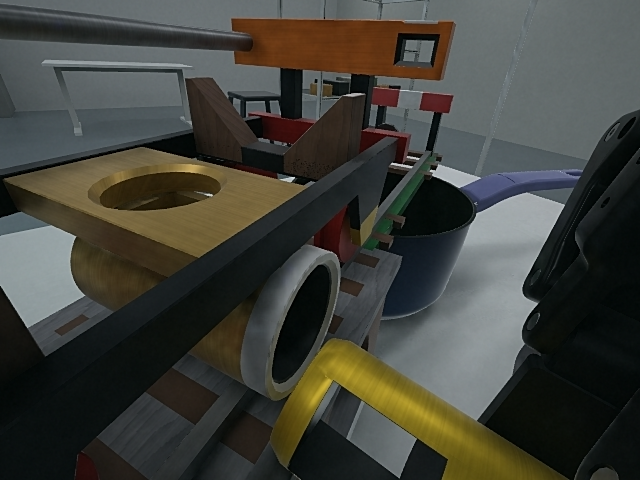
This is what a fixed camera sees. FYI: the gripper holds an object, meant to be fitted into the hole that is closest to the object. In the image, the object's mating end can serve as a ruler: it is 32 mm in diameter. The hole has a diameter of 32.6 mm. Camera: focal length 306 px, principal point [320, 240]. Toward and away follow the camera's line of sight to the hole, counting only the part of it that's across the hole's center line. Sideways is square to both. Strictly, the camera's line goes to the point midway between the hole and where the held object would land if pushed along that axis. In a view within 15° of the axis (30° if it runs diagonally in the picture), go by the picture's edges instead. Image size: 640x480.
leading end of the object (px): [304, 387]
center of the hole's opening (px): [309, 322]
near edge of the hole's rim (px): [290, 306]
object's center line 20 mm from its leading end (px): [373, 437]
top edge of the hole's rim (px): [334, 266]
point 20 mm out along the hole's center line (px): [379, 353]
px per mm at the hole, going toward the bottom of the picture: 3.8
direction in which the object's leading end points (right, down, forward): [-0.84, -0.45, 0.31]
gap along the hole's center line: 5 mm
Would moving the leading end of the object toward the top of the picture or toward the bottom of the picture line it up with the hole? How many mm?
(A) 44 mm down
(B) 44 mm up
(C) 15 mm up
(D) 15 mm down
C
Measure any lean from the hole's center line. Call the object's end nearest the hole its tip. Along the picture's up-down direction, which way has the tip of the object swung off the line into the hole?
Upward
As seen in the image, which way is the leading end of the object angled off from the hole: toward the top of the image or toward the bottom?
top
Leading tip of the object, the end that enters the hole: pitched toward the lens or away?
Toward the lens
